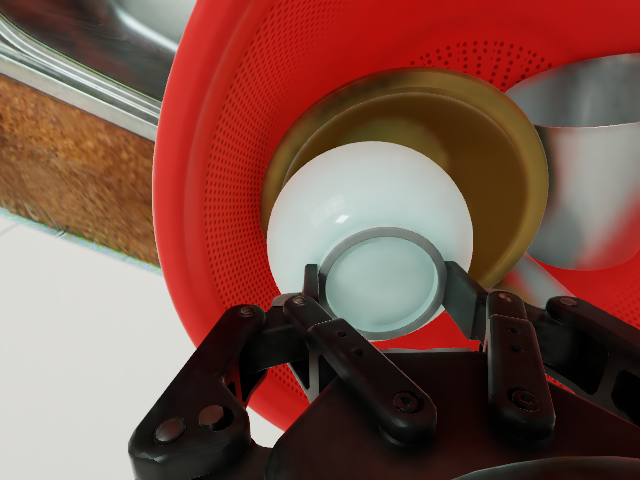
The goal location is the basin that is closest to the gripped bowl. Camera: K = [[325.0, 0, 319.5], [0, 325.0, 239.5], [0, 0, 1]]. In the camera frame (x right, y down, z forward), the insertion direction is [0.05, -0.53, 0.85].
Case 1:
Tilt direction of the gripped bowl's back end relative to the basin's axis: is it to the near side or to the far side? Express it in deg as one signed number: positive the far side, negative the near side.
-6.9
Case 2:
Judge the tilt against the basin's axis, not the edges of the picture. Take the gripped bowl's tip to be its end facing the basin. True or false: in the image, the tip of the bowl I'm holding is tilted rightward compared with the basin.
False
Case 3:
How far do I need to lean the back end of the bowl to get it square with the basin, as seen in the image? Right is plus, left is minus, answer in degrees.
-5.5°
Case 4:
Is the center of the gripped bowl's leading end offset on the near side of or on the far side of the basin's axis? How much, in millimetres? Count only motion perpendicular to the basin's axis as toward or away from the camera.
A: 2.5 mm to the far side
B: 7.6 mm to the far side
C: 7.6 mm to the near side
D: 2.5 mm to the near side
C
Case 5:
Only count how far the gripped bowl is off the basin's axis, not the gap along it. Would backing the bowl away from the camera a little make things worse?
No
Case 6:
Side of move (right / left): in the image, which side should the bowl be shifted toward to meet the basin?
Right
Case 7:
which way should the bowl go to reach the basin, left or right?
right
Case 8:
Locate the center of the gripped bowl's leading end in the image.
(365, 242)
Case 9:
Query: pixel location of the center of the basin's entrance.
(397, 224)
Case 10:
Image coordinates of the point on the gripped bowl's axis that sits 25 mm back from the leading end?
(371, 259)
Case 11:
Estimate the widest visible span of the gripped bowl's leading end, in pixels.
198
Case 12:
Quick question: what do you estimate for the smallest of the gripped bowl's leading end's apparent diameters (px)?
178
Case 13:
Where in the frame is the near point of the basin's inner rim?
(372, 96)
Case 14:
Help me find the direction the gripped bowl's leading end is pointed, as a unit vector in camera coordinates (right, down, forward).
[-0.01, -0.40, 0.92]
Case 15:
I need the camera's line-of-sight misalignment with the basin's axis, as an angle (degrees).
30.8
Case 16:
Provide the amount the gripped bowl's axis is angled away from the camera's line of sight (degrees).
25.6
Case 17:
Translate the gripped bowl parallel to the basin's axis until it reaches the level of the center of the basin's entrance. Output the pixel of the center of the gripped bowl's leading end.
(363, 222)
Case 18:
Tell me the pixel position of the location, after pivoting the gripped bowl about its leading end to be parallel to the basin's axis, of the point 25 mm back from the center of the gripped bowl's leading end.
(368, 265)
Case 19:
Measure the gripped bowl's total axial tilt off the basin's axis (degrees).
8.9
